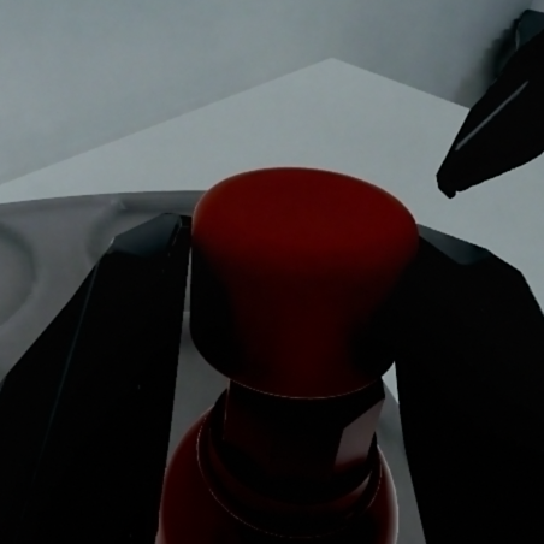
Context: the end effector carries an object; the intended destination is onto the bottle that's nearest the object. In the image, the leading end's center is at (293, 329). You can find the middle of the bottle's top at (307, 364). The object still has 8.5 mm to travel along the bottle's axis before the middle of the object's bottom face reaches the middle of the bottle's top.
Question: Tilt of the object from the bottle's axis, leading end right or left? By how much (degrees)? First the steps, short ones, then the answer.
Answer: Leading end at (293, 329)
20 mm back along its center line: (306, 207)
If it were straight, that would be at (313, 216)
The difference has a component of 8.8 px left
At about 7.59 px/mm, that's 8.8 / 7.59 = 1.2 mm
Its tail end leans asin(1.2 / 20) = 3° that way, so its leading end points right
Final answer: right, 3°

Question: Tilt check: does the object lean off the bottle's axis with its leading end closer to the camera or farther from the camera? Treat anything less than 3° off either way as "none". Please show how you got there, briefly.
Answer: If it were straight, the object would be seen about 48° from end-on
It's seen about 54° from end-on
Its tail end leans 54 - 48 = 6° farther from the camera, so its leading end points closer to the camera
Final answer: closer

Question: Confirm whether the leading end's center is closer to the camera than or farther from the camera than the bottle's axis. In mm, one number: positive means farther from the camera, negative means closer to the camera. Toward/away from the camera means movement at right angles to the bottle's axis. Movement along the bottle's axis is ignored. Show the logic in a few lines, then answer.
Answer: Leading end at (293, 329), bottle at (307, 364)
Gap along the axis ≈ 8.5 mm
Pushed straight on, it lands at (285, 369)
Its miss has a component of 9.9 px closer to the camera
Scale that way ≈ 4.65 px/mm
Offset = 9.9 / 4.65 = 2.1 mm
Final answer: -2.1

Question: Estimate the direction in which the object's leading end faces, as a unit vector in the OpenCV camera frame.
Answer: [-0.05, 0.89, 0.46]

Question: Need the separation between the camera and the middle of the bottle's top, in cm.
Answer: 11.3 cm

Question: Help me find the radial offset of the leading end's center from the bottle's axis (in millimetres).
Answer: 3.7 mm

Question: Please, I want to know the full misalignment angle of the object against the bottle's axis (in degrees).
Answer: 7°
